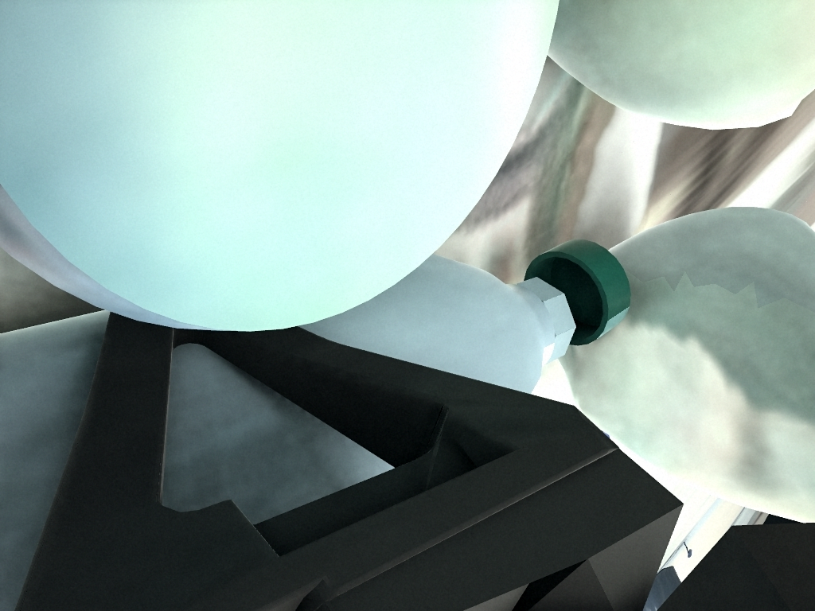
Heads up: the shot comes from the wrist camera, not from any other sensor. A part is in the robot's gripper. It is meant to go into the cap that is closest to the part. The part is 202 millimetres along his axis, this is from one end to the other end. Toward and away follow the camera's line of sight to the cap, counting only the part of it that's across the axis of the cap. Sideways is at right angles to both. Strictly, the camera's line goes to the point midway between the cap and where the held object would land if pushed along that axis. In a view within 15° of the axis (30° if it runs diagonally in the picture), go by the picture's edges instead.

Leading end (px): (537, 319)
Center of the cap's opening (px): (563, 299)
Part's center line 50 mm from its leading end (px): (431, 363)
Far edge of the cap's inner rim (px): (536, 315)
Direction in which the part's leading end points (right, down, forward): [0.73, -0.23, 0.65]
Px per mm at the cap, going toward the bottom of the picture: 3.0
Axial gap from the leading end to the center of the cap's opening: 11.9 mm
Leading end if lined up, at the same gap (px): (541, 312)
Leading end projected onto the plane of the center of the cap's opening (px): (559, 306)

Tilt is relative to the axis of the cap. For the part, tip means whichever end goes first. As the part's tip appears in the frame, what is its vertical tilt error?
Tip tilted down

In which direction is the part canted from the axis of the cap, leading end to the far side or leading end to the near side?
Far side

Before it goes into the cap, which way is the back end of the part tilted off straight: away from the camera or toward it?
The back end is tilted 7° toward the camera.

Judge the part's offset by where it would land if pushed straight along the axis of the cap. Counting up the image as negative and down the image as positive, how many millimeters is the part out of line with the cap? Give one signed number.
+1.3 mm

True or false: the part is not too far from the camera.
False

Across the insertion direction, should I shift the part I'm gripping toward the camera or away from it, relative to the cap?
I should shift it toward the camera.
